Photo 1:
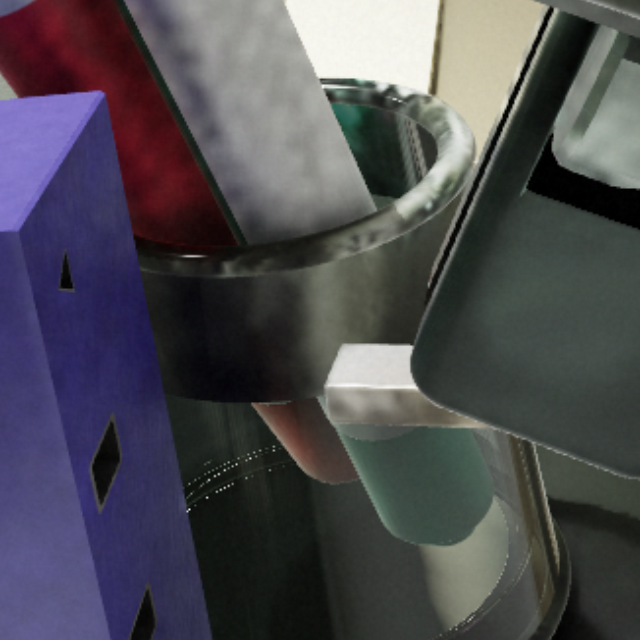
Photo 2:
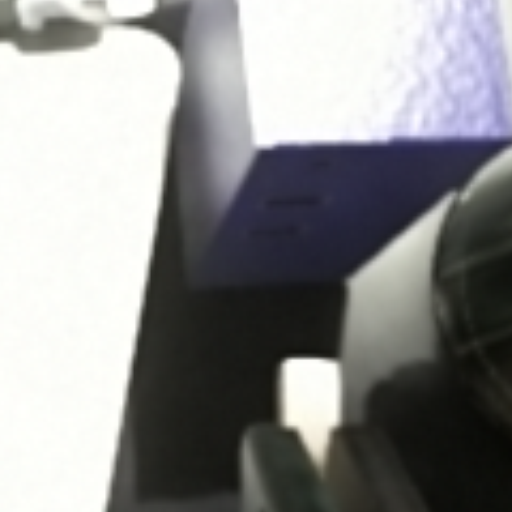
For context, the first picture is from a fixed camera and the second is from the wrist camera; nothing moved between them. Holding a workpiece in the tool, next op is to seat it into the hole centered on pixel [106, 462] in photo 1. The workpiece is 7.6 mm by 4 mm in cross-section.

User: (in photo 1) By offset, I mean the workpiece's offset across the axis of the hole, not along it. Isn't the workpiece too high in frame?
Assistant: Yes

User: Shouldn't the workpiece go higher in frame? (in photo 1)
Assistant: No

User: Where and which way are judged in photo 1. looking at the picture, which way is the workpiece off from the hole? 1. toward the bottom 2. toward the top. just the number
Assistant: 2

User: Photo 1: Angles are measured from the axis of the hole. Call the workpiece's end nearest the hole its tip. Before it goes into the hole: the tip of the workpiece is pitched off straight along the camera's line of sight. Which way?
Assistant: Away from the lens

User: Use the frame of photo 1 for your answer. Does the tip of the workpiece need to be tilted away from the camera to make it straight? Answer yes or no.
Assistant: no

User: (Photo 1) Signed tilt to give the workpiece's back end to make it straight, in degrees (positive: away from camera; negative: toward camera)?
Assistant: +4°

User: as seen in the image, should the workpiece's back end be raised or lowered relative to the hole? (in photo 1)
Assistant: it should be raised.

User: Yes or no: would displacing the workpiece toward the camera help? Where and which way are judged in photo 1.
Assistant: No

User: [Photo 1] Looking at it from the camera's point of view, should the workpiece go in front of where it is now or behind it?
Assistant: behind
